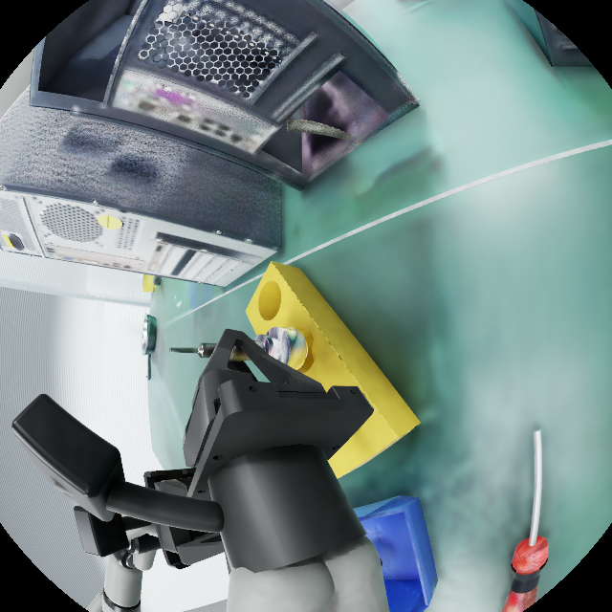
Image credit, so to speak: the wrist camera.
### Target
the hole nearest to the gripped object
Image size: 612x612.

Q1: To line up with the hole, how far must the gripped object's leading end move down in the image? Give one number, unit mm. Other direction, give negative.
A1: 1
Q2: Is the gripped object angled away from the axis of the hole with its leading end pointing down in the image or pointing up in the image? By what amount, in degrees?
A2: 1 degree up
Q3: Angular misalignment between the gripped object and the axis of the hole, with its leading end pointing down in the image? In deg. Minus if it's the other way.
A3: -1
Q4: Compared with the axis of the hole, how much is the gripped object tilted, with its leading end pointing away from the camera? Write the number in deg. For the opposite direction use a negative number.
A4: 1
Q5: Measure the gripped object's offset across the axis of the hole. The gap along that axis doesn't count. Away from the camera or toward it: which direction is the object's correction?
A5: Away from the camera.
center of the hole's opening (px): x=298, y=350
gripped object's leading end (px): x=297, y=348
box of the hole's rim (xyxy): [284, 326, 315, 374]
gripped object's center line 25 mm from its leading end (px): x=273, y=349
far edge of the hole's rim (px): x=284, y=349
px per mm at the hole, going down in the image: 1.2
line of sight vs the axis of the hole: 49 degrees
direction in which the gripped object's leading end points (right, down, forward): [0.72, 0.09, 0.69]
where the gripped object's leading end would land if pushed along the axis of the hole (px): x=301, y=348
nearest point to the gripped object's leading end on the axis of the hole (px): x=294, y=350
